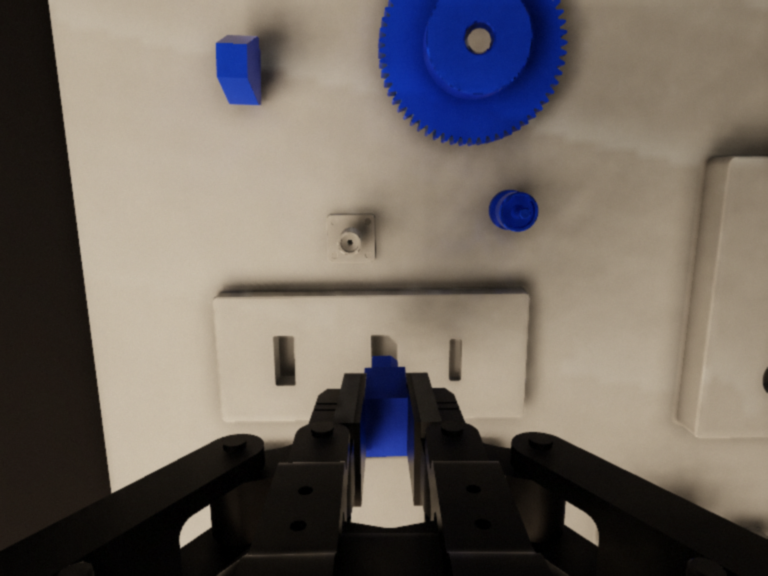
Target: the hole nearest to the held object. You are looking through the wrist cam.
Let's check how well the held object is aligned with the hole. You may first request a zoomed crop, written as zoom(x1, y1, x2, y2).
zoom(290, 300, 470, 480)
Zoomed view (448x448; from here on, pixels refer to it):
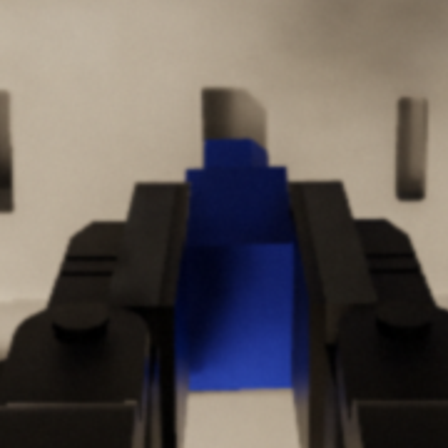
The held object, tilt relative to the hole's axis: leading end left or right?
Right
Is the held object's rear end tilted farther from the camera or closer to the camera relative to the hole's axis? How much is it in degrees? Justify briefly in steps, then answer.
If it were straight, the held object would be seen about 22° from end-on
It's seen about 34° from end-on
Its rear end leans 34 - 22 = 12° farther from the camera, so its leading end points closer to the camera
=> 12° farther
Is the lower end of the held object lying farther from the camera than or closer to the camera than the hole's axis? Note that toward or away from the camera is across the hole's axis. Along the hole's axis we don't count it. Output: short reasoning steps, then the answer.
Leading end at (237, 191), hole at (236, 147)
Gap along the axis ≈ 22.6 mm
Pushed straight in, it lands at (233, 135)
Its miss has a component of 12.0 px closer to the camera
Scale that way ≈ 6.29 px/mm
Offset = 12.0 / 6.29 = 1.9 mm
=> Closer
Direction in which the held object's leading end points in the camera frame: [-0.01, -0.42, 0.91]
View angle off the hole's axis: 20°
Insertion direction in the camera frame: [-0.02, -0.20, 0.98]
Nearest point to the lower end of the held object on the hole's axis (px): (240, 204)
